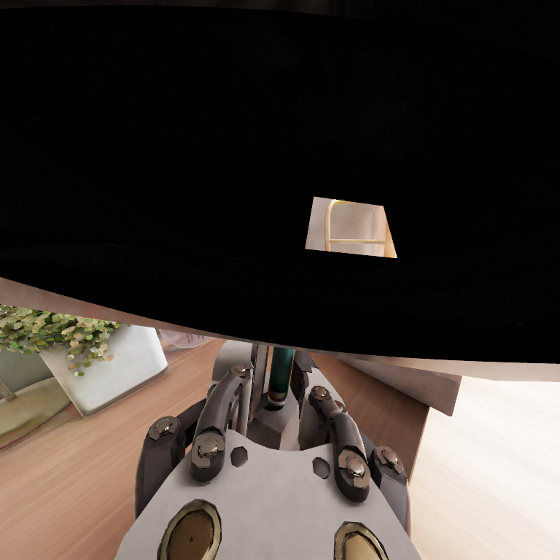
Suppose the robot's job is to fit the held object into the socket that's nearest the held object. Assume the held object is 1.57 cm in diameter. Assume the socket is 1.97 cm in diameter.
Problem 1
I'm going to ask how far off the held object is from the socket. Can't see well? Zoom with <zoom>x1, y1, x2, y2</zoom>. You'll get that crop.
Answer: <zoom>220, 300, 330, 410</zoom>
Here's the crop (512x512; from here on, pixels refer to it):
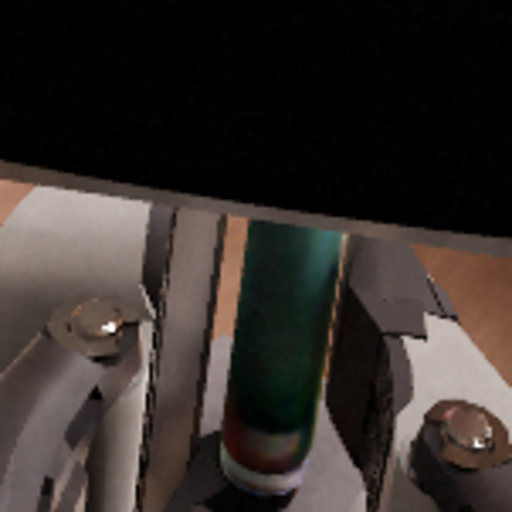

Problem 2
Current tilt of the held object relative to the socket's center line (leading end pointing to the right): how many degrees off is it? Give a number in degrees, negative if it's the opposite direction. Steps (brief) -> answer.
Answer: Leading end at (263, 462)
30 mm back along its center line: (286, 293)
If it were straight, that would be at (287, 293)
The difference has a component of 1.0 px to the left
At about 6.21 px/mm, that's 1.0 / 6.21 = 0.2 mm
Its back end leans asin(0.2 / 30) = 0° that way
Answer: 0

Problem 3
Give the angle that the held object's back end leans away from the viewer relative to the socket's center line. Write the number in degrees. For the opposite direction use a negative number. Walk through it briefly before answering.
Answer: Leading end at (263, 462)
30 mm back along its center line: (286, 293)
If it were straight, that would be at (287, 293)
The difference has a component of 0.6 px toward the viewer
At about 3.36 px/mm, that's 0.6 / 3.36 = 0.2 mm
Its back end leans asin(0.2 / 30) = 0° that way
Answer: 0

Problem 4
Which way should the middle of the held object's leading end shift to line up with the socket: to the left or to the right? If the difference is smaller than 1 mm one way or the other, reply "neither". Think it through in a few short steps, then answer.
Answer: Leading end at (263, 462), socket at (240, 471)
Gap along the axis ≈ 0.7 mm
Pushed straight in, it lands at (262, 466)
Its miss has a component of 21.0 px to the right
Scale that way ≈ 6.09 px/mm
Offset = 21.0 / 6.09 = 3.4 mm
Answer: left

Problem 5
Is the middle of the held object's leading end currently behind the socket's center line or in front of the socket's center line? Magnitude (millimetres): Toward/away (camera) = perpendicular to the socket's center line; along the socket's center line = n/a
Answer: behind, 2.0 mm
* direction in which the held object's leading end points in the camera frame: [-0.13, 0.98, 0.12]
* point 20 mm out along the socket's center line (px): (256, 358)
